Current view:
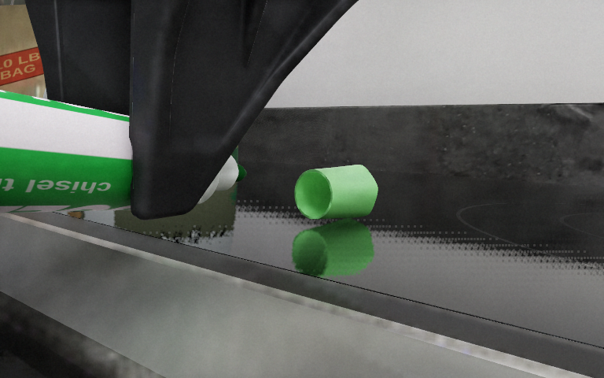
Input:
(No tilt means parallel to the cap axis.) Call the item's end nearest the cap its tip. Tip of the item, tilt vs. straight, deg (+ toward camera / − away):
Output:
-13°
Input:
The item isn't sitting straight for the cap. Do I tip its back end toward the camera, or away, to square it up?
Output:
Away
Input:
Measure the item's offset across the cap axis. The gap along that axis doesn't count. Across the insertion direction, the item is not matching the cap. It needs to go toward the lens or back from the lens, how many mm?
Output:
Back from the lens, 3 mm.
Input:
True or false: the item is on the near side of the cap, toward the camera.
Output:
True
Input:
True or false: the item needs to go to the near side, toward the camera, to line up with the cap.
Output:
False
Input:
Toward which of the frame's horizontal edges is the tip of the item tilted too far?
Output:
Toward the bottom edge
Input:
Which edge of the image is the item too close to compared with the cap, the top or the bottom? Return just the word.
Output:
top
